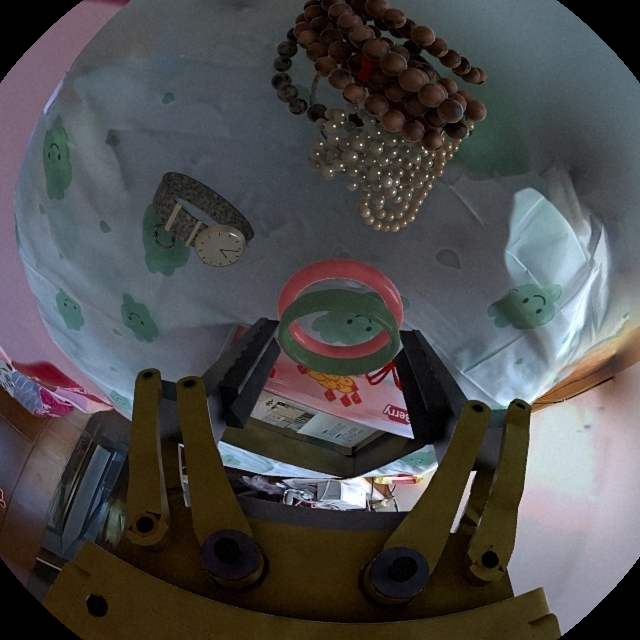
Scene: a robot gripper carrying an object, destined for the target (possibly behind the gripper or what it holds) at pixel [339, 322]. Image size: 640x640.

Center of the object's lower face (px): (339, 329)
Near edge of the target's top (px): (344, 268)
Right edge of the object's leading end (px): (397, 335)
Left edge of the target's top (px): (278, 317)
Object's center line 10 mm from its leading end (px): (338, 344)
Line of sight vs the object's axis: 53°
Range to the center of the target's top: 18.1 cm
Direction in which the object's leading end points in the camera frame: [0.13, -0.77, 0.63]
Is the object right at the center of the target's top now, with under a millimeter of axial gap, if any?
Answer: No
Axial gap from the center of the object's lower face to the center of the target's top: 18.4 mm
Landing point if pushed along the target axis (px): (341, 310)
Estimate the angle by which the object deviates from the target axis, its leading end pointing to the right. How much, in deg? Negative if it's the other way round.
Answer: 1
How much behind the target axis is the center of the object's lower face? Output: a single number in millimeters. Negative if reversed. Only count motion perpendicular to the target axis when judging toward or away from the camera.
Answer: -10.5
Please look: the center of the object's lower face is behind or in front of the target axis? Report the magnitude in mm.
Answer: In front, 10.5 mm
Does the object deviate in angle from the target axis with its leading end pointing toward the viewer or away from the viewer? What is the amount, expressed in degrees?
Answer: Toward, 10°
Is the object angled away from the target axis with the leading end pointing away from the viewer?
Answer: No
